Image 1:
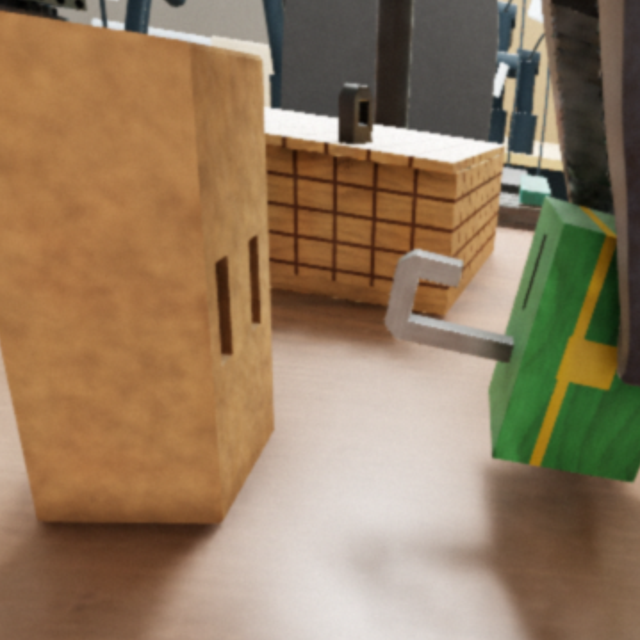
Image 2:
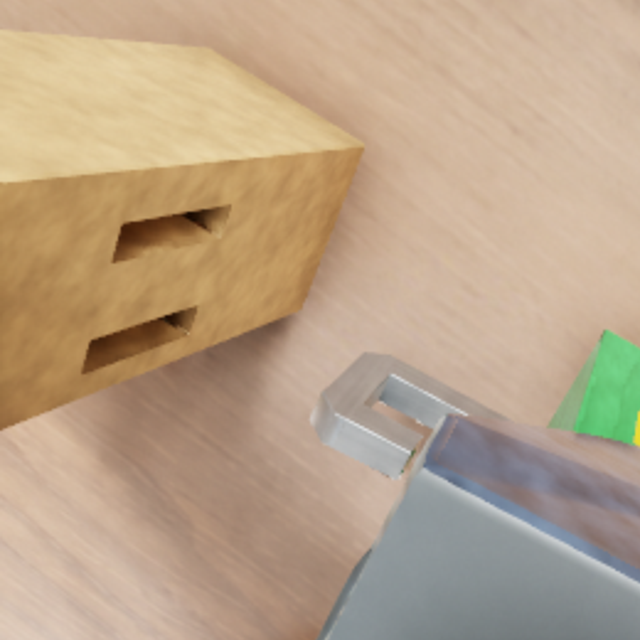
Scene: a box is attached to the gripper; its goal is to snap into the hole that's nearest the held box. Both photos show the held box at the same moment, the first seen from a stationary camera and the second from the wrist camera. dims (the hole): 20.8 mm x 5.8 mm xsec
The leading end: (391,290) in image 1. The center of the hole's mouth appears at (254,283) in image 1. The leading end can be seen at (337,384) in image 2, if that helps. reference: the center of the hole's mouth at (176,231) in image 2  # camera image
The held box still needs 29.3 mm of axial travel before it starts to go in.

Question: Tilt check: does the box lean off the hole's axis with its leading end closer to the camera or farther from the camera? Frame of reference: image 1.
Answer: Closer
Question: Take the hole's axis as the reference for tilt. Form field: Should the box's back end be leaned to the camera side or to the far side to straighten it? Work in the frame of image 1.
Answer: The back end should be leaned 2° to the camera side.
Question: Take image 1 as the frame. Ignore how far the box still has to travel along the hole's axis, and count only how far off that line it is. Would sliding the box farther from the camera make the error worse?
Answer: No
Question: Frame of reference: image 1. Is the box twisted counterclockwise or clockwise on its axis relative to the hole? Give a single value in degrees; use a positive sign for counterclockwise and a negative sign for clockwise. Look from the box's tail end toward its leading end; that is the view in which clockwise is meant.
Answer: 0
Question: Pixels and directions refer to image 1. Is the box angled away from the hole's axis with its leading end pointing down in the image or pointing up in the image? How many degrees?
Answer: 9° up
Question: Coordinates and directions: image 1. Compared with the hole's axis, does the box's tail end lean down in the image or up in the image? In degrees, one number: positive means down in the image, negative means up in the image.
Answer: 9
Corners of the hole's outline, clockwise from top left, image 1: (248,240), (257,234), (260,322), (252,332)
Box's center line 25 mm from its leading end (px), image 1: (502,317)
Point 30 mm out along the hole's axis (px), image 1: (396,296)
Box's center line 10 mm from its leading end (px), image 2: (405,420)
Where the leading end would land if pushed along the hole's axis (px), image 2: (150,269)
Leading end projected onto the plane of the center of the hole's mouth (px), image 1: (245,278)
